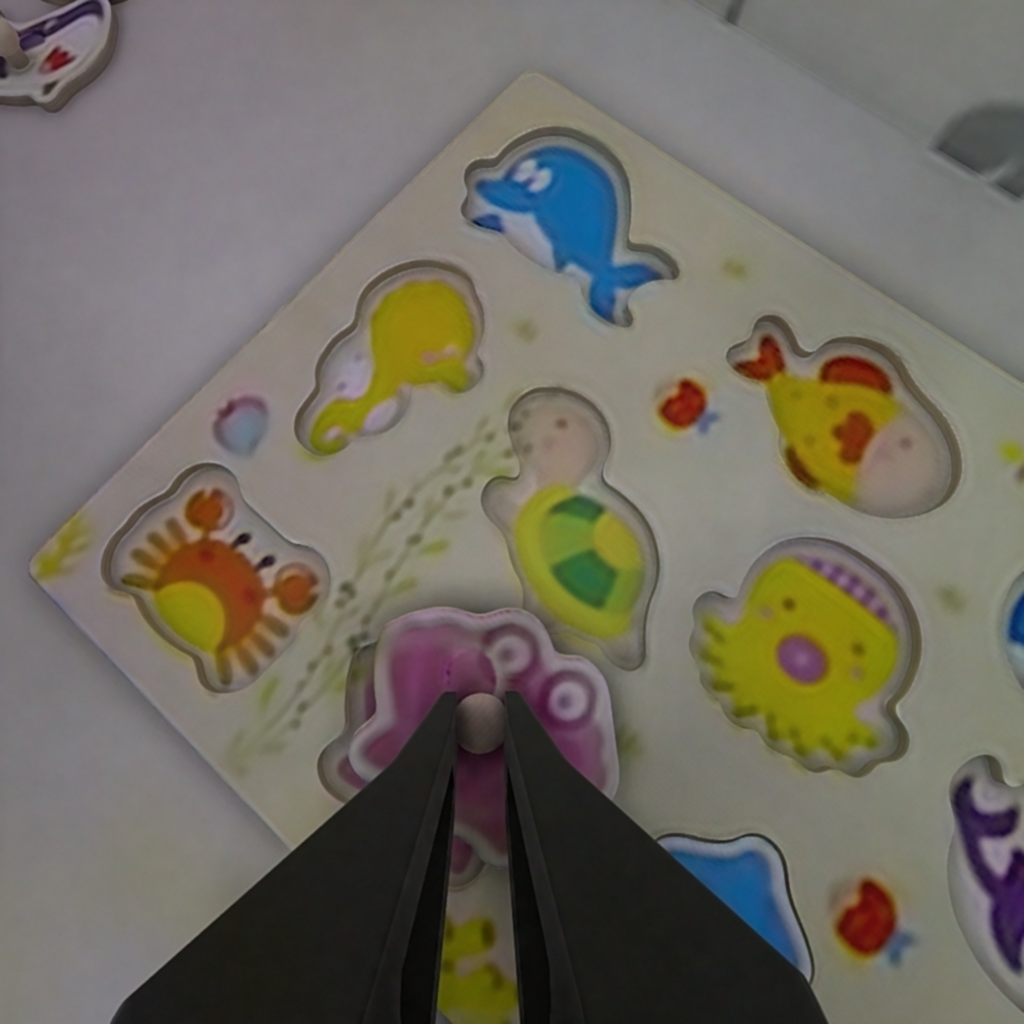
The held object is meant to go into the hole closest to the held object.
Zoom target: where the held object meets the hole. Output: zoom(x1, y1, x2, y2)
zoom(170, 404, 790, 1024)
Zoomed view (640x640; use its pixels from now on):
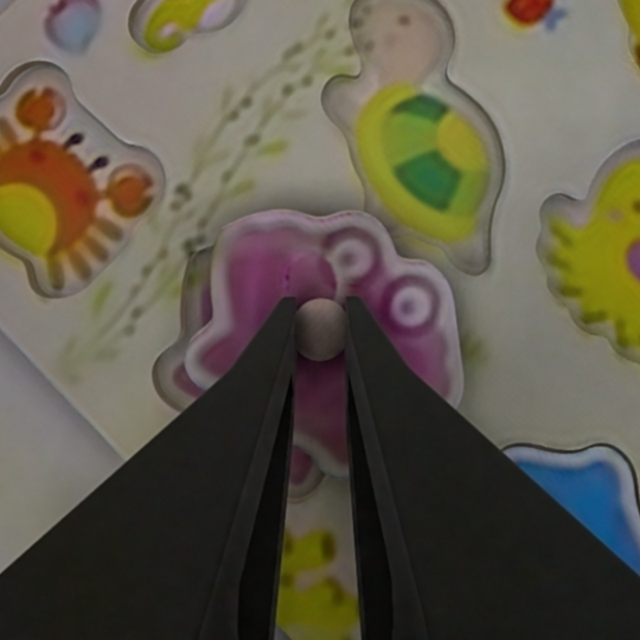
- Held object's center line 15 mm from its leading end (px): (331, 352)
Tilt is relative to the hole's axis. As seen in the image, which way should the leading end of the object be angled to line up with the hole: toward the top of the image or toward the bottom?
bottom
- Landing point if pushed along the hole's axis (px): (331, 320)
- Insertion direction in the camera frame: [0.02, 0.22, 0.98]
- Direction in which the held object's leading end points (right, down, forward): [-0.08, 0.05, 1.00]
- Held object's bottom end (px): (328, 326)
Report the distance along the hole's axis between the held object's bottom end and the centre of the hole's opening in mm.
Unclear when looking along the axis: roughly 2 to 17 mm. A side view would settle it.
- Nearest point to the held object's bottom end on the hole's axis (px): (280, 363)
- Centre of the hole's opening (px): (286, 353)
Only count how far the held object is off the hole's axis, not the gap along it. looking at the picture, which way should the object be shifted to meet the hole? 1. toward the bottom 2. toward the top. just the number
1
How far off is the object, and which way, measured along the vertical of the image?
8 mm toward the top
